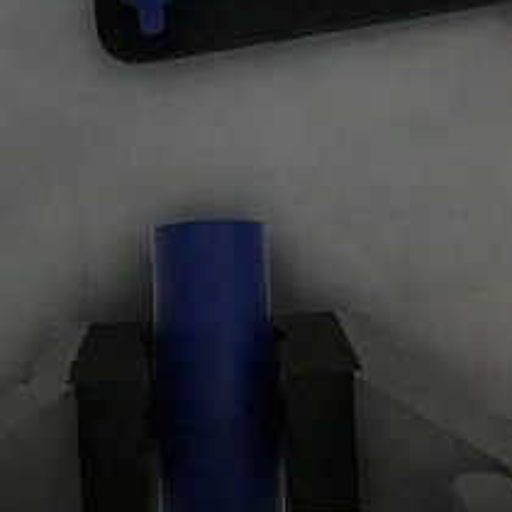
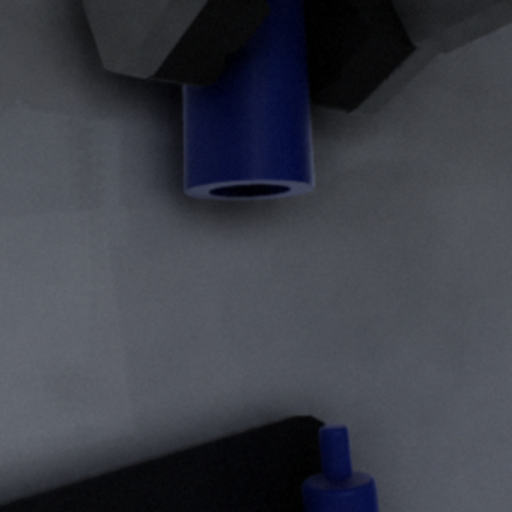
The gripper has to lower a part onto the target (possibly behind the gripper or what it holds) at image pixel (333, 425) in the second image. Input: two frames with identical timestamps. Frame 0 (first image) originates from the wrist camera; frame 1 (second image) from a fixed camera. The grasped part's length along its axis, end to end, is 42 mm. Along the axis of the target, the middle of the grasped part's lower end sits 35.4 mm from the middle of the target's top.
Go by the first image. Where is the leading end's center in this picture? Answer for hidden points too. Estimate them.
(208, 228)
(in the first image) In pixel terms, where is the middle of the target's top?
(153, 29)
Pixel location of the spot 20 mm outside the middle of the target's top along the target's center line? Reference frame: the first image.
(168, 131)
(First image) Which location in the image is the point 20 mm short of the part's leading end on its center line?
(214, 366)
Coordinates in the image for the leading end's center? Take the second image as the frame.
(249, 190)
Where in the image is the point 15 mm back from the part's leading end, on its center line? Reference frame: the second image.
(245, 88)
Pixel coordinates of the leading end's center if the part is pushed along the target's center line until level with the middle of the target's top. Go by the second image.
(279, 427)
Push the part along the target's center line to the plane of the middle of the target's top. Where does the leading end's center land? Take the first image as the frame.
(176, 44)
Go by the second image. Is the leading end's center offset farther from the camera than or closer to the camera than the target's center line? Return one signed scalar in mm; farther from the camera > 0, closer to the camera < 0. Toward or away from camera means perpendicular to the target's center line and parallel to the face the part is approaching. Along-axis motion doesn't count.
3.1
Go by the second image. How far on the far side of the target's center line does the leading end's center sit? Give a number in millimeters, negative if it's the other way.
3.1
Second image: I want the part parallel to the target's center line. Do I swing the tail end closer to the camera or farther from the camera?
closer
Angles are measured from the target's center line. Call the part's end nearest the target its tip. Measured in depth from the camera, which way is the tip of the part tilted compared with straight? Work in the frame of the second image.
Toward the camera
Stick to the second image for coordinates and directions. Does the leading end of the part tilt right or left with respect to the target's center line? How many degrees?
5° left
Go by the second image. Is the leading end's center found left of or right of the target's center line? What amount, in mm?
7.9 mm left
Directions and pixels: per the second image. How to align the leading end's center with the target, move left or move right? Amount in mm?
7.9 mm right
